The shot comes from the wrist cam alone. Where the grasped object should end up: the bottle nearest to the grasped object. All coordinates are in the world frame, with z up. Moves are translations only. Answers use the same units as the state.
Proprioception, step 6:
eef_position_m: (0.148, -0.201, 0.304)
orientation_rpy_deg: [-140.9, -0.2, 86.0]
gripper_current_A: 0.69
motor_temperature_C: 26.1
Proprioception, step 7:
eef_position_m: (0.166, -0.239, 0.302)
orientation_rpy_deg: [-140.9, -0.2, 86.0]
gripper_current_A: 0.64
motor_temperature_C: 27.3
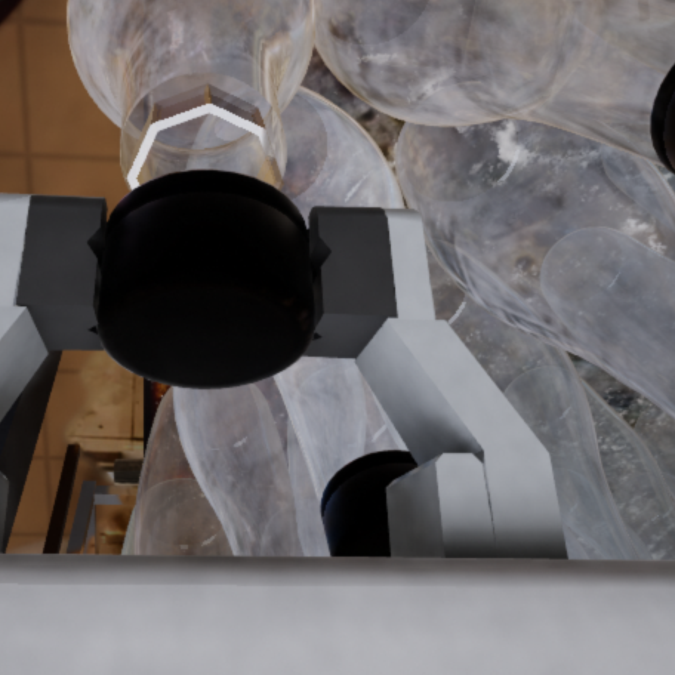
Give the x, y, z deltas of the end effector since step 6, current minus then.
(0.018, -0.038, -0.002)

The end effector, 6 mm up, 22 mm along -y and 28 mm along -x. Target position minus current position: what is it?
(-0.028, -0.022, 0.006)
